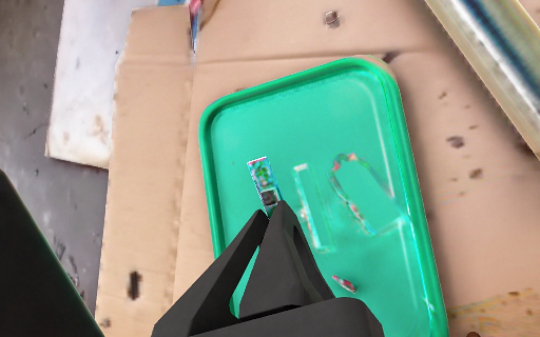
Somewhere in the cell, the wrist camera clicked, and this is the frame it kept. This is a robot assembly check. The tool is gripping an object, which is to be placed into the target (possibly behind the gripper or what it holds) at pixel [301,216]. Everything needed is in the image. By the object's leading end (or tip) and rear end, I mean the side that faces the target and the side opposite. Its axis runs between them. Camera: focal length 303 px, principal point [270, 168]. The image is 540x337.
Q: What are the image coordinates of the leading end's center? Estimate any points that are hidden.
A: [276, 208]
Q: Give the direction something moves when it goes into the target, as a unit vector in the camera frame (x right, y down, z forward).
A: [0.38, 0.04, 0.92]
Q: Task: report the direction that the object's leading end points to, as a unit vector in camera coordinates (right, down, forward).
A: [0.27, -0.22, 0.94]
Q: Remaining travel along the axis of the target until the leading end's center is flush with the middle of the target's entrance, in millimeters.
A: 41.2 mm
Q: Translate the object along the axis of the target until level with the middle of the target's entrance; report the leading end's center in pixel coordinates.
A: [299, 203]
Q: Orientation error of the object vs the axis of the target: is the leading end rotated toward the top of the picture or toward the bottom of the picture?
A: up
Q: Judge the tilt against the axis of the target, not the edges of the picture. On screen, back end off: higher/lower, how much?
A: Lower, 16°
